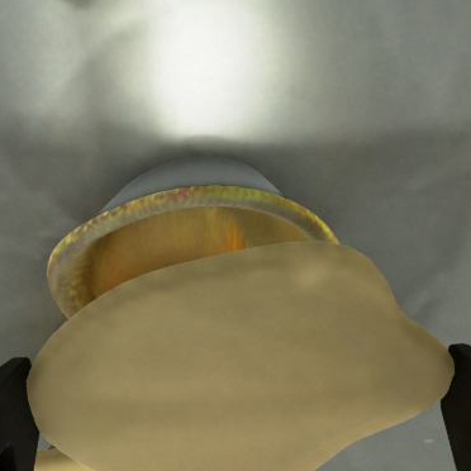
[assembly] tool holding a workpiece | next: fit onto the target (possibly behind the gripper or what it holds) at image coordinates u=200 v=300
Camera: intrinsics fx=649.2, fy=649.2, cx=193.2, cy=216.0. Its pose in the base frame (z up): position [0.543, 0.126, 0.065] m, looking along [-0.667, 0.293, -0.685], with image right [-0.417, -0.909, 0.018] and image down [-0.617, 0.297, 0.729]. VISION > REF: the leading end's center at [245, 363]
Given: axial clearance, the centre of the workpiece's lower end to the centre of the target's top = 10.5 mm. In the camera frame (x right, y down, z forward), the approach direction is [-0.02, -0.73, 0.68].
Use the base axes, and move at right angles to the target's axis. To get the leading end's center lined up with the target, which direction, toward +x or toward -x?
+x

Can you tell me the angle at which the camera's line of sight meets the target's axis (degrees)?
54

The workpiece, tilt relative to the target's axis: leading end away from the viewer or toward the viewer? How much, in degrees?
1° away

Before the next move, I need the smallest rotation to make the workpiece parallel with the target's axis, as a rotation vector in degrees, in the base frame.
[1, -2, 0]

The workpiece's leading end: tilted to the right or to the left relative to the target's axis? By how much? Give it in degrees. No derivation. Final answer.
1° right

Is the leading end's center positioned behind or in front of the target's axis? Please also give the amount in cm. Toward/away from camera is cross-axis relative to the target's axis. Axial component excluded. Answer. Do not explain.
0.5 cm behind

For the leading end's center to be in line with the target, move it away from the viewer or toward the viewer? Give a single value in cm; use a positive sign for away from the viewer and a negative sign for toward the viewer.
-0.5

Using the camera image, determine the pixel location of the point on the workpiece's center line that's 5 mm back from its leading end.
[246, 389]

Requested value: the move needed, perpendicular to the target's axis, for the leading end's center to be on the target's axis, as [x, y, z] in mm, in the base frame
[6.9, 5.0, 0.0]

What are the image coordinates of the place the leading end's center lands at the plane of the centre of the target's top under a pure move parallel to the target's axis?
[241, 312]

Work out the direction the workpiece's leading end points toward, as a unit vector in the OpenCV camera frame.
[0.00, -0.72, 0.70]

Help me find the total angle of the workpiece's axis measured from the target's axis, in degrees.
2
